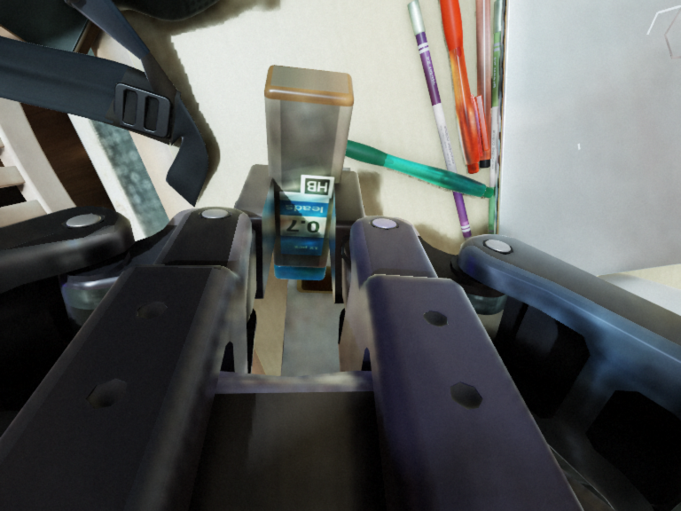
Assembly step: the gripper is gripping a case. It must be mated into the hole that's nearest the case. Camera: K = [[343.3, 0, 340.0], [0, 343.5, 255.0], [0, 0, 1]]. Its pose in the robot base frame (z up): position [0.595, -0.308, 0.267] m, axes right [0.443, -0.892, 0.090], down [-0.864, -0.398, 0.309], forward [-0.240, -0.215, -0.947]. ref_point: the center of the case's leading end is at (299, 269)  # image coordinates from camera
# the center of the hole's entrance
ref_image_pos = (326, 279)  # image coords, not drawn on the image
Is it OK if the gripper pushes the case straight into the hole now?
No. Swing the case's back end 12° away from the viewer, pivoting on its leading end. Shift the case 11.2 mm to the right and 10.5 mm away from the viewer. Then slide it straight in.
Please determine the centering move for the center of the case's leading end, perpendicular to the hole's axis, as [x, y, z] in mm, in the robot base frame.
[8.1, -9.6, -8.9]
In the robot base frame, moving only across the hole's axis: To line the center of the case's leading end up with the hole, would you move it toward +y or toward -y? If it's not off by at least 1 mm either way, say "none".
-y
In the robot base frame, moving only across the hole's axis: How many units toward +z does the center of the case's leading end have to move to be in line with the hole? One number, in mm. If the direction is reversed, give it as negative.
-8.9
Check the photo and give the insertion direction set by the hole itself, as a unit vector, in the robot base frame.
[-0.85, -0.33, -0.42]
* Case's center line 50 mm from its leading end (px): (305, 167)
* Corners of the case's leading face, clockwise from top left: (276, 257), (324, 259), (324, 282), (274, 280)
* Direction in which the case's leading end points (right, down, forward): [-0.13, 0.58, 0.80]
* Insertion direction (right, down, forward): [-0.12, 0.73, 0.67]
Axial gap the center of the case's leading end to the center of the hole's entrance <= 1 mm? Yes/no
No
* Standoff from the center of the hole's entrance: 15.0 mm
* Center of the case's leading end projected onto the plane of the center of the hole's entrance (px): (298, 295)
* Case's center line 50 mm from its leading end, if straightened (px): (307, 146)
